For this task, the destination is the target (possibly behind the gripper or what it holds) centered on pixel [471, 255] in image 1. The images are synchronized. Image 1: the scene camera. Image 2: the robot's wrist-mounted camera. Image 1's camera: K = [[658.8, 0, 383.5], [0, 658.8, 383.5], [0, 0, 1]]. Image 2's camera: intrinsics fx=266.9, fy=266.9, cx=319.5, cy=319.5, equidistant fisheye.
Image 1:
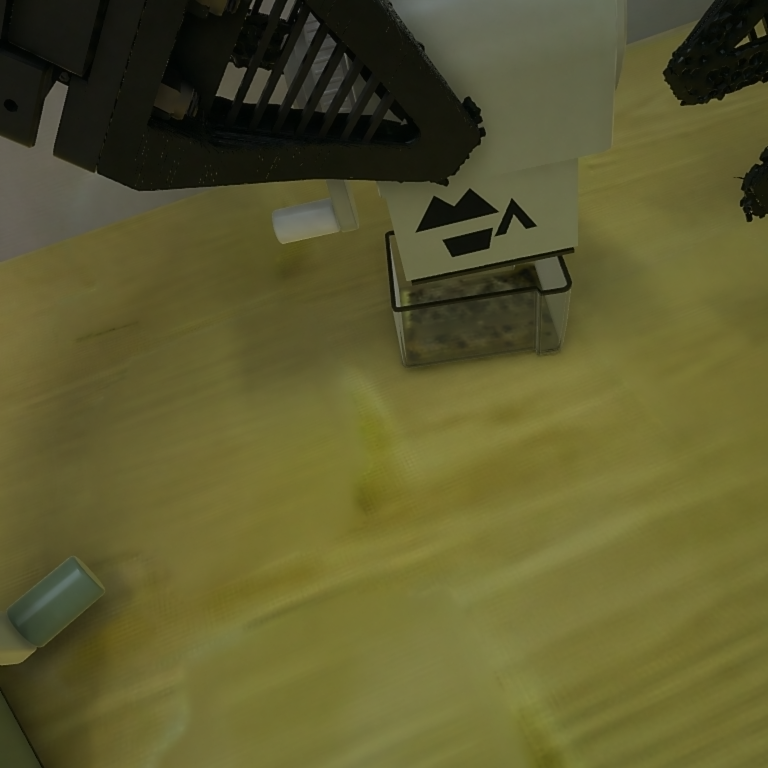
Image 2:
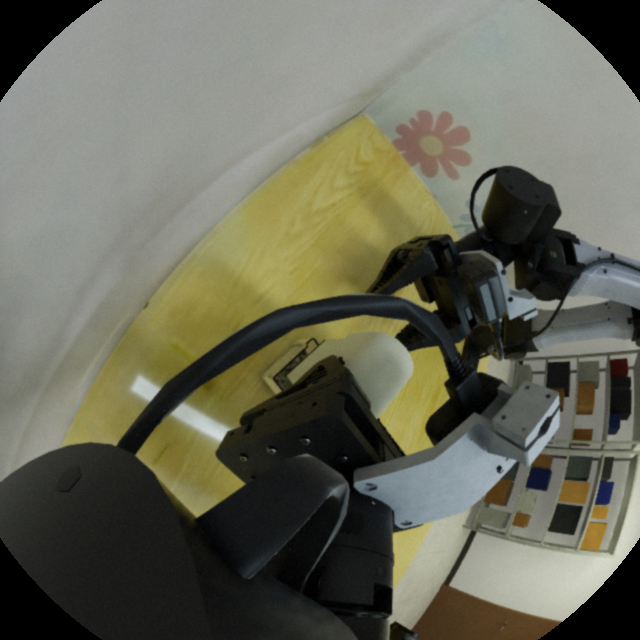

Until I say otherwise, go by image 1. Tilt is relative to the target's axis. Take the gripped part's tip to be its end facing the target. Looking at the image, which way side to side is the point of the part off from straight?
Right
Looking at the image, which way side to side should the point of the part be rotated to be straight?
Left
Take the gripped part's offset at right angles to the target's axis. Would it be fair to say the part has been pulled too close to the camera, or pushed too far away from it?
pulled
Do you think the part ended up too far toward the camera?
Yes
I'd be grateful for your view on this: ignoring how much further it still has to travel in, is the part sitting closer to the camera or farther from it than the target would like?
closer
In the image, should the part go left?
Yes
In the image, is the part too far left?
No
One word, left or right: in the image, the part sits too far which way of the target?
right
